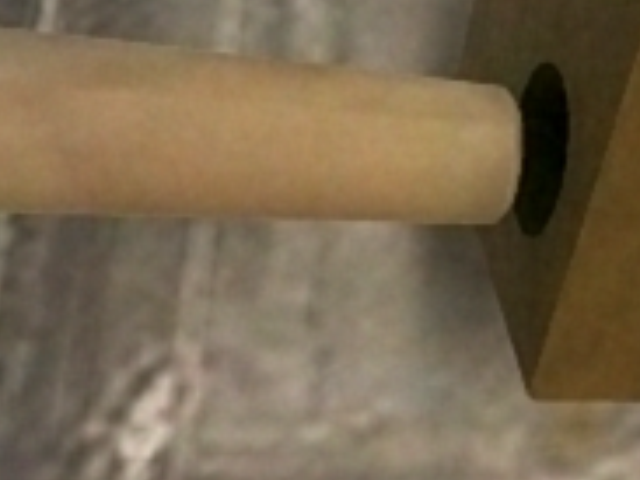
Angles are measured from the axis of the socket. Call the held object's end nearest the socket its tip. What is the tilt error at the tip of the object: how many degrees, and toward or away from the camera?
4° toward the camera
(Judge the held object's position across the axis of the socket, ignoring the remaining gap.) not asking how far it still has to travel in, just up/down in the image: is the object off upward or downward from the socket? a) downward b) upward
a
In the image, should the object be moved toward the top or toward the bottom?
Top
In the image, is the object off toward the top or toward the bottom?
Bottom
